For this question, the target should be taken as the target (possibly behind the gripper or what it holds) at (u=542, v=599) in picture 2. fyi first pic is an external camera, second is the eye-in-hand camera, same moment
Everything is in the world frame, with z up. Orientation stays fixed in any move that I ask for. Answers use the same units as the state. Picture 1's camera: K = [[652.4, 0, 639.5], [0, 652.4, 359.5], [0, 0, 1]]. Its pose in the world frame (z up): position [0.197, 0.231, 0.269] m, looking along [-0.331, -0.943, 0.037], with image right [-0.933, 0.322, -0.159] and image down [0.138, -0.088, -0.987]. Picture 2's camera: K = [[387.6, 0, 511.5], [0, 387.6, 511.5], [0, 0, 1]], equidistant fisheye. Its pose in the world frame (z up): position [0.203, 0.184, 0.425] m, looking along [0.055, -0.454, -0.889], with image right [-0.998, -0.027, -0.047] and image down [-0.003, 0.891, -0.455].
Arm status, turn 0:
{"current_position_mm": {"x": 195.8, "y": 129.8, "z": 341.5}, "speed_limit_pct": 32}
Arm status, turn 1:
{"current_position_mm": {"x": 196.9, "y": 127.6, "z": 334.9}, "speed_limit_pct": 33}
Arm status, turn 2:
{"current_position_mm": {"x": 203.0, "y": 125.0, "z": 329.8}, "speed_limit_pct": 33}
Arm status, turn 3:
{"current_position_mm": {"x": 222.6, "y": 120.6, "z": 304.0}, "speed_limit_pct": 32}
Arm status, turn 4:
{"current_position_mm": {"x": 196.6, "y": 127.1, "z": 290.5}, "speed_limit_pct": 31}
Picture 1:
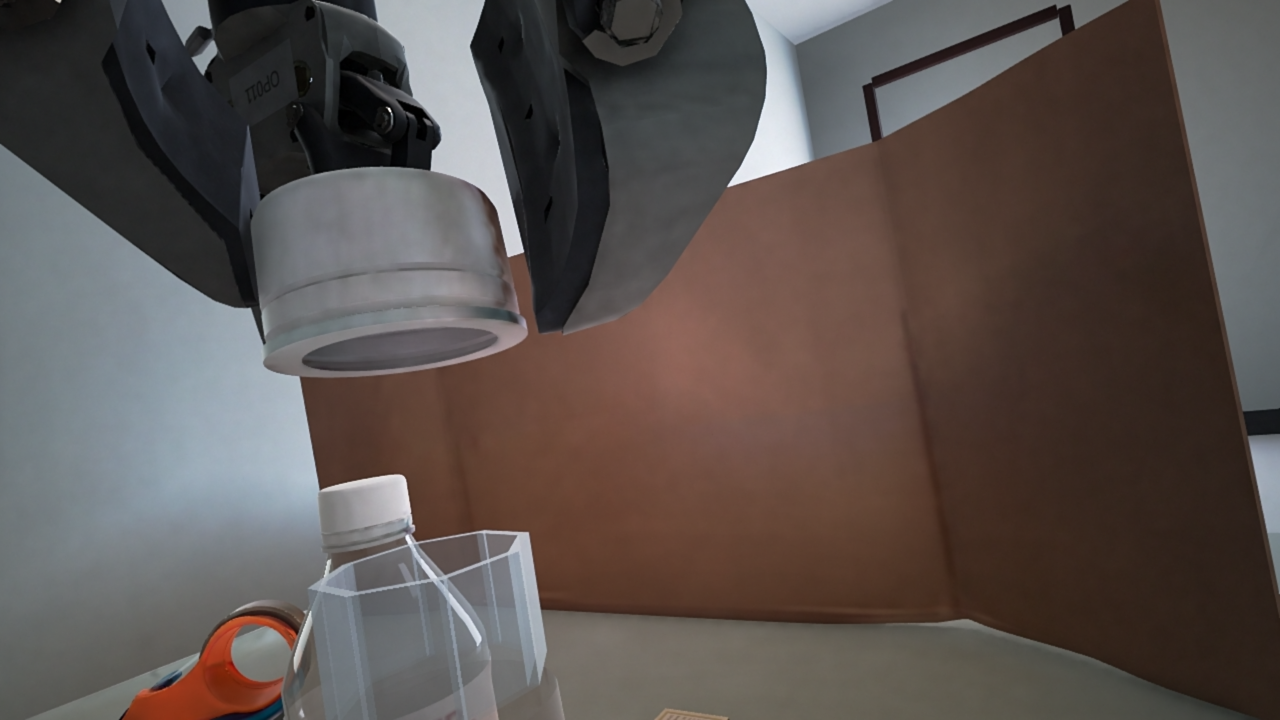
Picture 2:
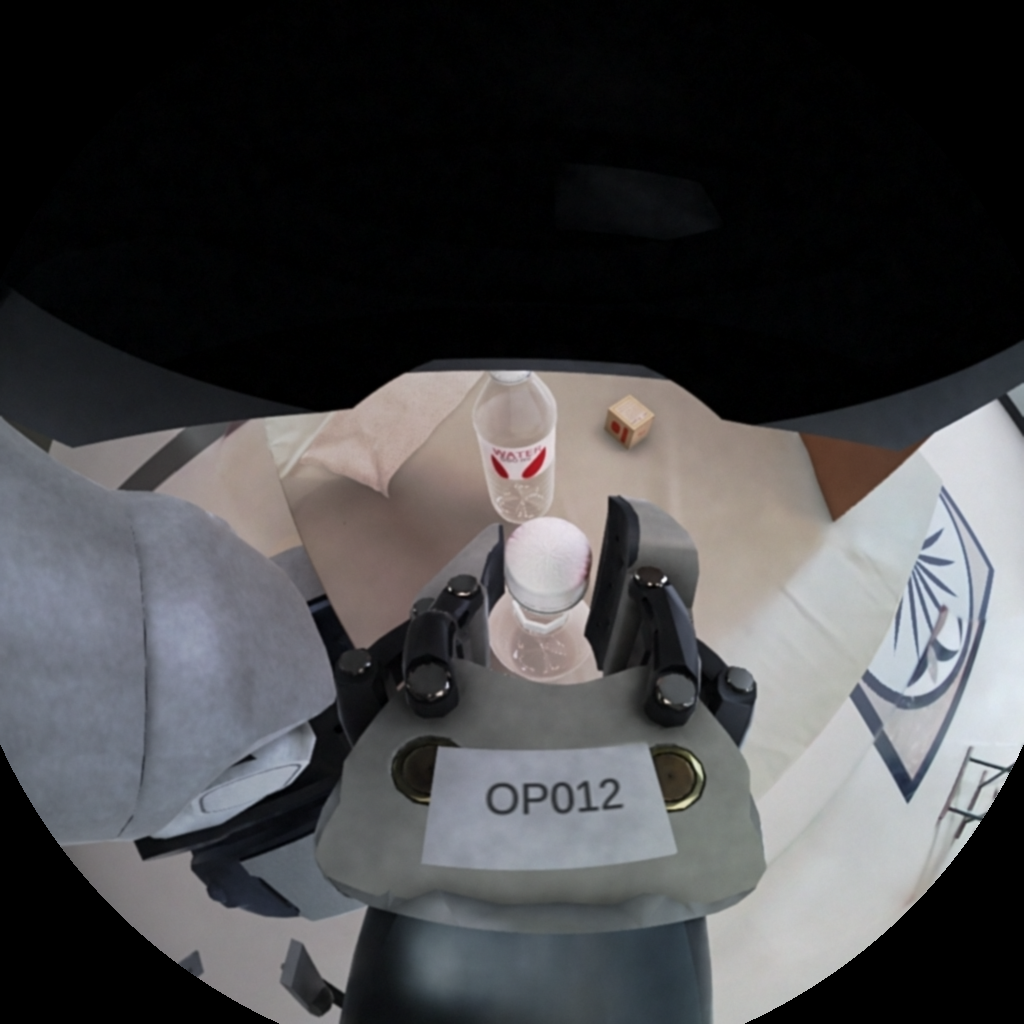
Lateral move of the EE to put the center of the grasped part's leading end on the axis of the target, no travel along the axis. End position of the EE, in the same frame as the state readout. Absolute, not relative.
{"x": 197.7, "y": 129.9, "z": 290.5}

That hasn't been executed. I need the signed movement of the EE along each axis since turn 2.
{"x": -6.4, "y": 2.1, "z": -39.3}
